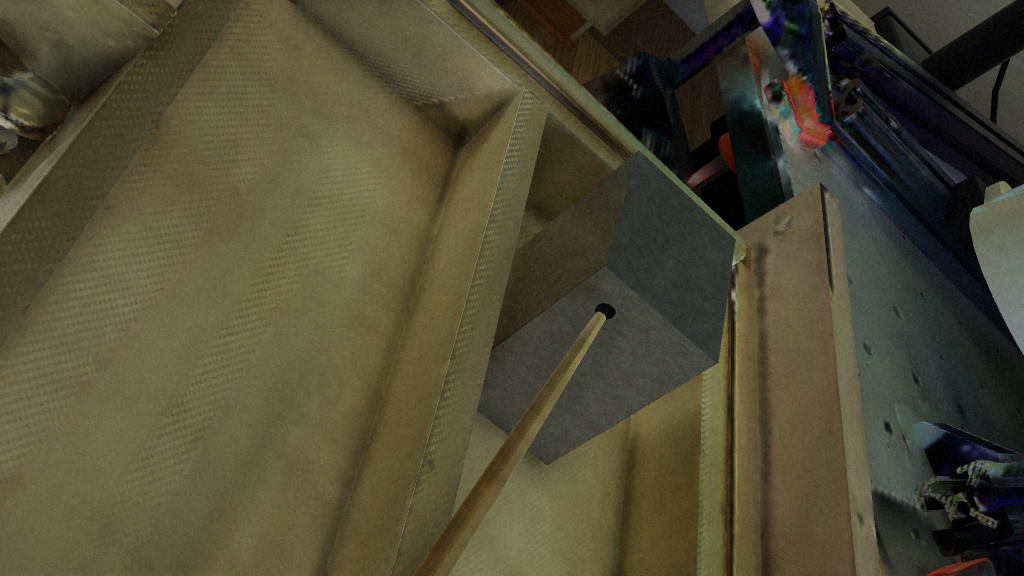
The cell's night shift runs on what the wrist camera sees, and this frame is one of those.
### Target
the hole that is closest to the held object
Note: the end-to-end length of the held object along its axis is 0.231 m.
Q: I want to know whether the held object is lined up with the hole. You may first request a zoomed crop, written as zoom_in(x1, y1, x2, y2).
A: zoom_in(500, 180, 700, 380)
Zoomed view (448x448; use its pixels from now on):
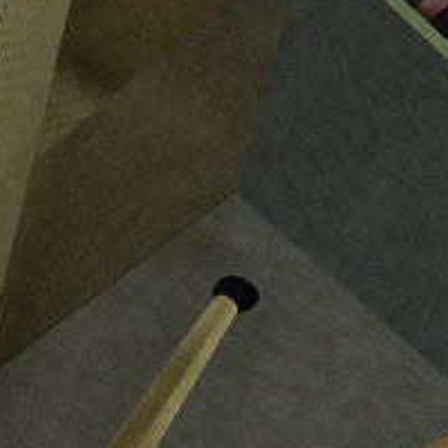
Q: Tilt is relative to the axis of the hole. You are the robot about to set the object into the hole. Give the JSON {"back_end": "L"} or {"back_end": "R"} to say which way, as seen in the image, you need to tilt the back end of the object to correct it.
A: {"back_end": "R"}
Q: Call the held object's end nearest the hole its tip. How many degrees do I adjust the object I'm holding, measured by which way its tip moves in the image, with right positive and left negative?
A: -12°
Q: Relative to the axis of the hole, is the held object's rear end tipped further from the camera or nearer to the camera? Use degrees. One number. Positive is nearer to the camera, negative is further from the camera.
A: -4
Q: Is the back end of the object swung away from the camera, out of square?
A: Yes
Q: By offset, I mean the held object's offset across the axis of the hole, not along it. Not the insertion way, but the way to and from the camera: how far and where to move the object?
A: 7 mm farther from the camera
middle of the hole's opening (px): (235, 294)
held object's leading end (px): (225, 305)
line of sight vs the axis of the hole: 41 deg
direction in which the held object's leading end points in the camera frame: [0.46, -0.59, 0.67]
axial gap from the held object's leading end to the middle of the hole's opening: 11 mm
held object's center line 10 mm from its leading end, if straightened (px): (207, 365)
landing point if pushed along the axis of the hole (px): (242, 245)
